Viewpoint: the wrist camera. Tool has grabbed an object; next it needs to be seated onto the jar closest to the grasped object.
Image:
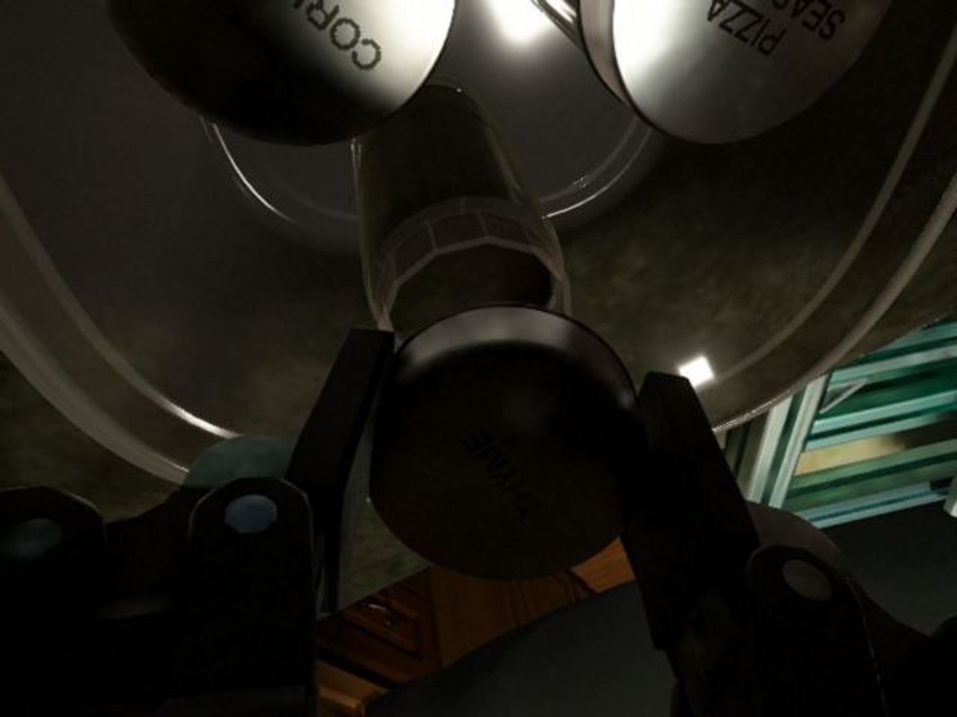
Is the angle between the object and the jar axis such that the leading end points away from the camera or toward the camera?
Away
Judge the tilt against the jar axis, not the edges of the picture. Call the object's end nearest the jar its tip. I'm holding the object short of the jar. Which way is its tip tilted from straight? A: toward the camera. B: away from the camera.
B
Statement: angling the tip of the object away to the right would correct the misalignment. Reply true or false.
false
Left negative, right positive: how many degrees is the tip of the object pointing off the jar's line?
8.9°
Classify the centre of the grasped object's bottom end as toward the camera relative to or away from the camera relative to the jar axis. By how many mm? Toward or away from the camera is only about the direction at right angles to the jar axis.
Away, 4 mm
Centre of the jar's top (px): [477, 323]
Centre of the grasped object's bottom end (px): [504, 424]
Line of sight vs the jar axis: 39.7°
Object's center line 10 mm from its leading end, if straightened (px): [518, 470]
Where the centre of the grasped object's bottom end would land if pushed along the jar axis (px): [480, 341]
